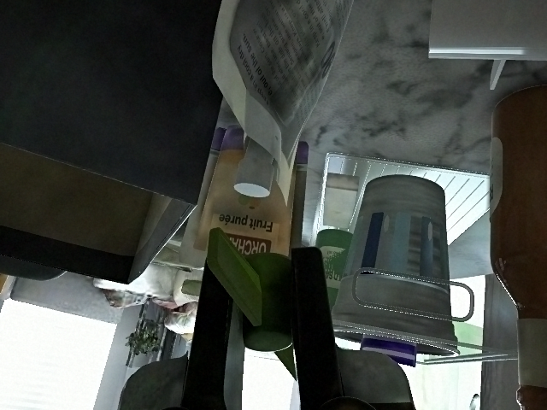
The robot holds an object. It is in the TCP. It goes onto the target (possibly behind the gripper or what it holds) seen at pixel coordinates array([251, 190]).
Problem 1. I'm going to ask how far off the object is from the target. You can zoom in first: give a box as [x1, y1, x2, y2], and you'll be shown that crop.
[170, 150, 420, 400]
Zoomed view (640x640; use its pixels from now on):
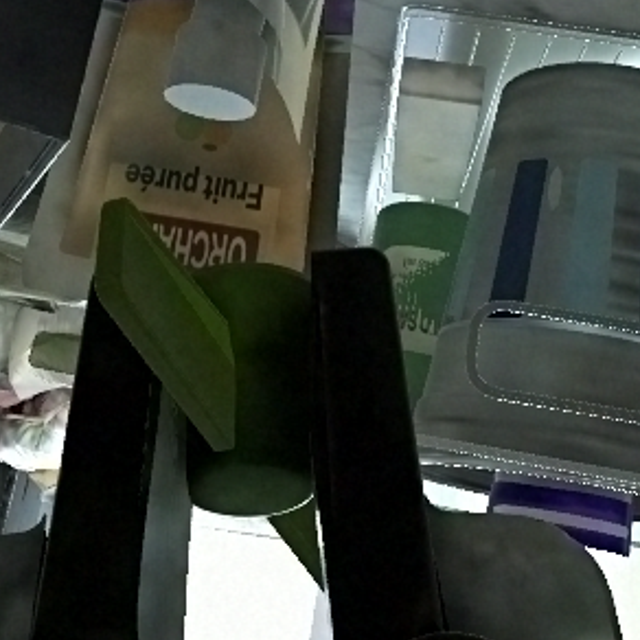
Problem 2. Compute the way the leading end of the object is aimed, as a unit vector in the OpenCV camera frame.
[-0.02, -0.76, 0.65]
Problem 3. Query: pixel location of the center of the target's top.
[209, 103]
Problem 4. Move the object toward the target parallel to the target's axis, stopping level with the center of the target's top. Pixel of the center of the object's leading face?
[279, 117]
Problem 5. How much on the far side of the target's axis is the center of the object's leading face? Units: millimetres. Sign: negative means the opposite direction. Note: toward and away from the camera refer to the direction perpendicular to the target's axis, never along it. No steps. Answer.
+0.1
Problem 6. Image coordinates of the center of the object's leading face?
[244, 298]
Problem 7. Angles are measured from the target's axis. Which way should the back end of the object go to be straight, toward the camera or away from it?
Away from the camera, by 22°.
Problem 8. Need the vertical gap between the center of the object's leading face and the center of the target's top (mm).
19.6 mm
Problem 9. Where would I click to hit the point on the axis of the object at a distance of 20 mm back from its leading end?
[246, 487]
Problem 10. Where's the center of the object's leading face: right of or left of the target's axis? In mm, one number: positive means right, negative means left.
+7.4
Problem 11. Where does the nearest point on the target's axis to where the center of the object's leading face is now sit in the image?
[171, 283]
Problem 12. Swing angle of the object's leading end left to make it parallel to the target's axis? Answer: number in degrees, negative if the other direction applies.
-9
